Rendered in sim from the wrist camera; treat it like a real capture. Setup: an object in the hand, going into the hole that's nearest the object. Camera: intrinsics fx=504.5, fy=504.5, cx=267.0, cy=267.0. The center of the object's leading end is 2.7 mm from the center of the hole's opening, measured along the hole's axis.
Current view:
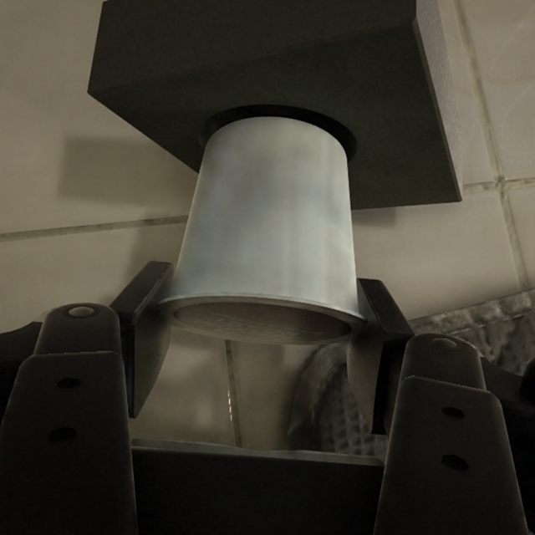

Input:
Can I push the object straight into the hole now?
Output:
No. Tilt the object's back end 6° away from the camera, pivoting on its leading end. Then push it straight in.
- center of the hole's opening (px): [277, 146]
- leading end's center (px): [276, 155]
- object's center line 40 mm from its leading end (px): [263, 305]
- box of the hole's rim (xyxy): [198, 104, 356, 177]
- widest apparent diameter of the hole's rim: 160 px
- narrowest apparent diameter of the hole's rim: 72 px
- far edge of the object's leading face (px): [273, 187]
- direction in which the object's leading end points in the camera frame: [0.08, -0.95, 0.31]
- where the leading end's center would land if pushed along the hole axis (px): [276, 145]
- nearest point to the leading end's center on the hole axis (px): [276, 155]
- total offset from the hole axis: 0.3 mm
